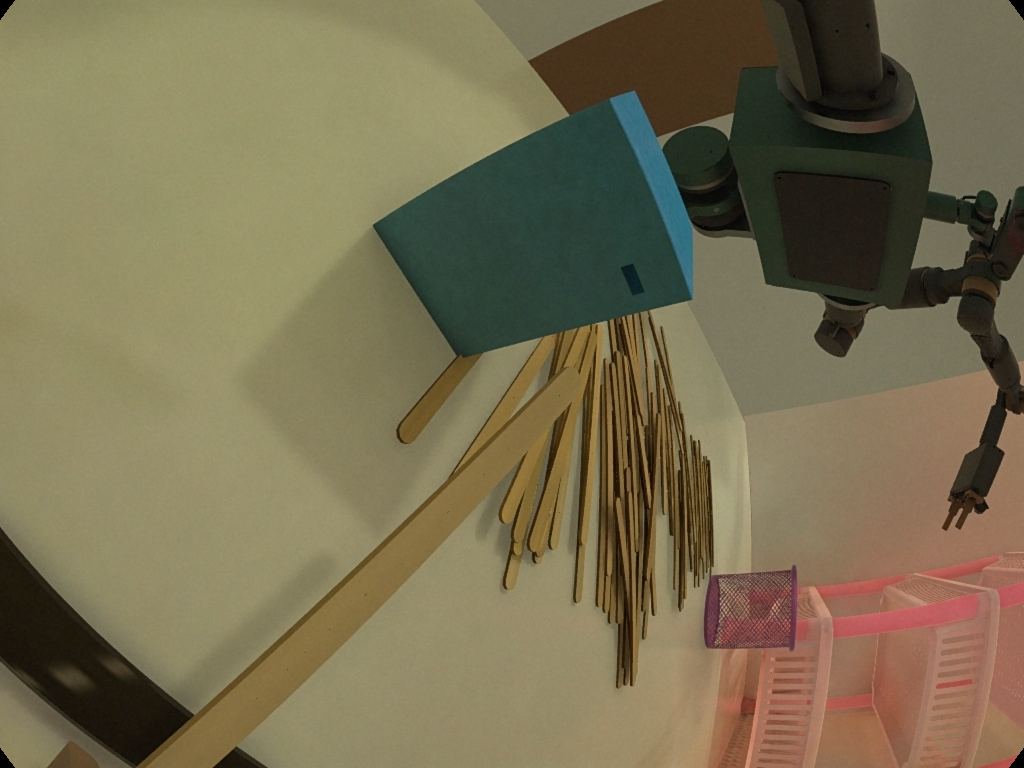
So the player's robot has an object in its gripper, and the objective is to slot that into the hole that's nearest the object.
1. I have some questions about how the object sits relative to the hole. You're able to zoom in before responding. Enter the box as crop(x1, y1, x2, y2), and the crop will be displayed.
crop(450, 190, 800, 540)
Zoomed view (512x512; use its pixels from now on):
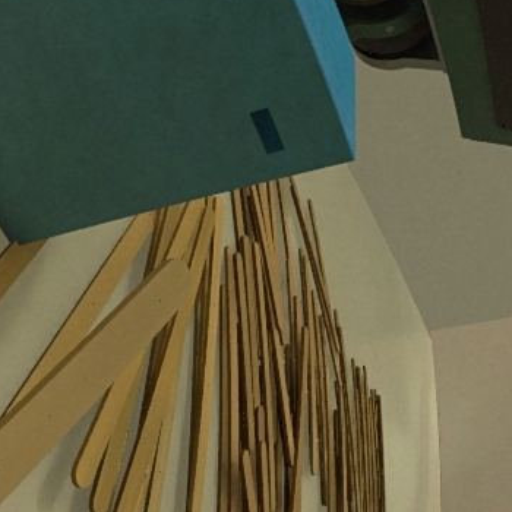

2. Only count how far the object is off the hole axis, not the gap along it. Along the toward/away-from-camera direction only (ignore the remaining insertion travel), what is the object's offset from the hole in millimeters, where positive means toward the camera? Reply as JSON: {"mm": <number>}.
{"mm": -8}

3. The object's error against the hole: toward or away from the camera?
Away

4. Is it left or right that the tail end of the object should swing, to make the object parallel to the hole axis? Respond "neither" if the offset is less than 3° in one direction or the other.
right

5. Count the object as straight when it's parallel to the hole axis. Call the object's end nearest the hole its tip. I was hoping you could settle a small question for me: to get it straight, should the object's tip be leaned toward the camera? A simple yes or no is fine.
Yes

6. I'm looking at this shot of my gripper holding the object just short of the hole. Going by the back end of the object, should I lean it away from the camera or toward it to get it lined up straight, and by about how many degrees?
Away from the camera, 3°

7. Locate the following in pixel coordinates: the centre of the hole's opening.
[267, 131]

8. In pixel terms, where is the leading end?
[184, 270]

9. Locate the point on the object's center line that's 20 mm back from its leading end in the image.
[97, 362]

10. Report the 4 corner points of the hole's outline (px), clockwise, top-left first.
[249, 112], [267, 107], [285, 149], [266, 154]

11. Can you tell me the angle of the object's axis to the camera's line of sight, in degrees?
42

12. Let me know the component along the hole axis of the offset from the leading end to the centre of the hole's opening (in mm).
28

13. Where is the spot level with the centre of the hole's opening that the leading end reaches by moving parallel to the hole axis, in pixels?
[225, 163]
